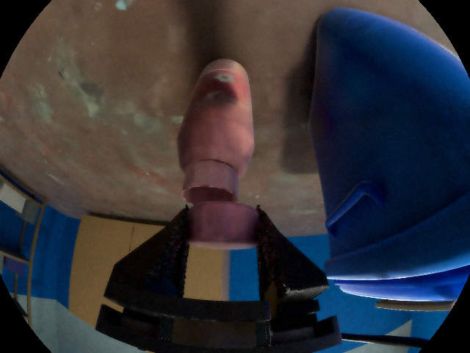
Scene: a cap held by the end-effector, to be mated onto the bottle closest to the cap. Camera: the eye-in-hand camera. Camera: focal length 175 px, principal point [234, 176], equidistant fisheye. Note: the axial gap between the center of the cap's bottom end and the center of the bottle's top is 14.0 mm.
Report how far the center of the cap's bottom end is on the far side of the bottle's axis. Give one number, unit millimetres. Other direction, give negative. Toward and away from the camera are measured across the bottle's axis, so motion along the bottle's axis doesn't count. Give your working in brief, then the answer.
Leading end at [223, 212], bottle at [209, 198]
Gap along the axis ≈ 14.0 mm
Pushed straight on, it lands at [224, 195]
Its miss has a component of 4.1 px nearer to the camera
Scale that way ≈ 0.5 px/mm
Offset = 4.1 / 0.5 = 8.2 mm
=> -8.2
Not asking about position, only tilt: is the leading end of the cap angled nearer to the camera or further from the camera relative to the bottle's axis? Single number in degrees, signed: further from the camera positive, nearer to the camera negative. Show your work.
If it were straight, the cap would be seen about 71° from end-on
It's seen about 73° from end-on
Its tail end leans 73 - 71 = 2° further from the camera, so its leading end points nearer to the camera
=> -2
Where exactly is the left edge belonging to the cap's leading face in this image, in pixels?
[189, 210]
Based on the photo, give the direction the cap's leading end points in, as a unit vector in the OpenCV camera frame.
[0.01, -0.87, 0.49]
